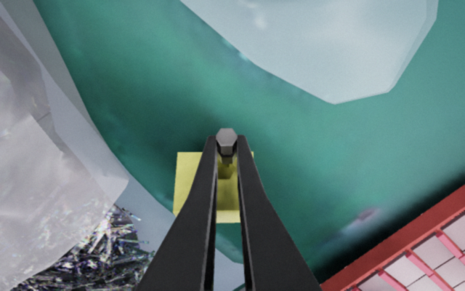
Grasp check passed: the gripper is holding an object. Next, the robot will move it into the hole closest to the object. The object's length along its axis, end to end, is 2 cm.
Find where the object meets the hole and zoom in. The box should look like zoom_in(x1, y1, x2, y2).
zoom_in(180, 120, 280, 220)
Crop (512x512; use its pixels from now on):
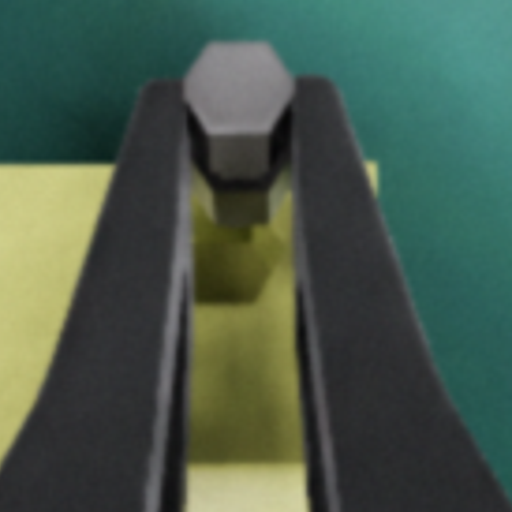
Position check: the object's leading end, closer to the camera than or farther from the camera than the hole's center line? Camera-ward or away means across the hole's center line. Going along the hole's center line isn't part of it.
Farther
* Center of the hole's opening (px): (220, 249)
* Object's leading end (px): (241, 186)
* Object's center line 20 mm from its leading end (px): (238, 83)
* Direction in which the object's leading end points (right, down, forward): [0.00, 0.46, 0.89]
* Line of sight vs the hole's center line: 22 degrees
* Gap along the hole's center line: 11.4 mm
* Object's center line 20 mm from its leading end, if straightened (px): (241, 85)
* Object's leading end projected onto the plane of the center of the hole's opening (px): (242, 233)
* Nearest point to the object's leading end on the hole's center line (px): (218, 203)
